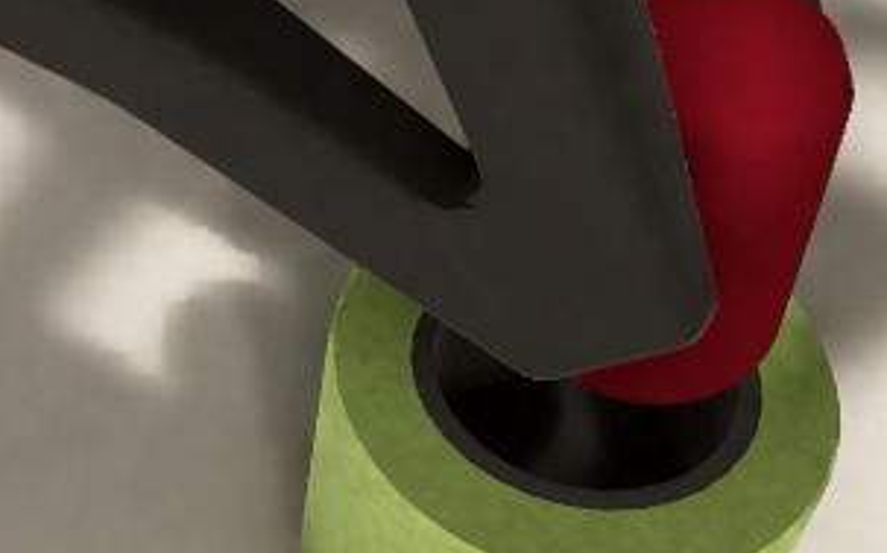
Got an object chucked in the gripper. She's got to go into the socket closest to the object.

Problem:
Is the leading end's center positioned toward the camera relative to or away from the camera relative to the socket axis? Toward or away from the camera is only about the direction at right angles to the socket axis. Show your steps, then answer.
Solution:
Leading end at (644, 305), socket at (586, 364)
Gap along the axis ≈ 5.4 mm
Pushed straight in, it lands at (627, 354)
Its miss has a component of 22.3 px away from the camera
Scale that way ≈ 10.74 px/mm
Offset = 22.3 / 10.74 = 2.1 mm
So: Away

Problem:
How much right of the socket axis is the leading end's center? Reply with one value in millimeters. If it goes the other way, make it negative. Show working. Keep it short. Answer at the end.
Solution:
Leading end at (644, 305), socket at (586, 364)
Gap along the axis ≈ 5.4 mm
Pushed straight in, it lands at (627, 354)
Its miss has a component of 36.0 px right
Scale that way ≈ 14.37 px/mm
Offset = 36.0 / 14.37 = 2.5 mm
So: 2.5

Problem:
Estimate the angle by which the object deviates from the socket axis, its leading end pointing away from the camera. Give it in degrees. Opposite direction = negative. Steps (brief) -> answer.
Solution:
If it were straight, the object would be seen about 43° from end-on
It's seen about 41° from end-on
Its back end leans 43 - 41 = 2° toward the camera, so its leading end points away from the camera
So: 2

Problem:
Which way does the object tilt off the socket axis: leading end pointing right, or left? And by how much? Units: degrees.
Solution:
Right, 2°
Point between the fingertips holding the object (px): (691, 262)
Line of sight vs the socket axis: 40°
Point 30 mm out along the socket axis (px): (688, 42)
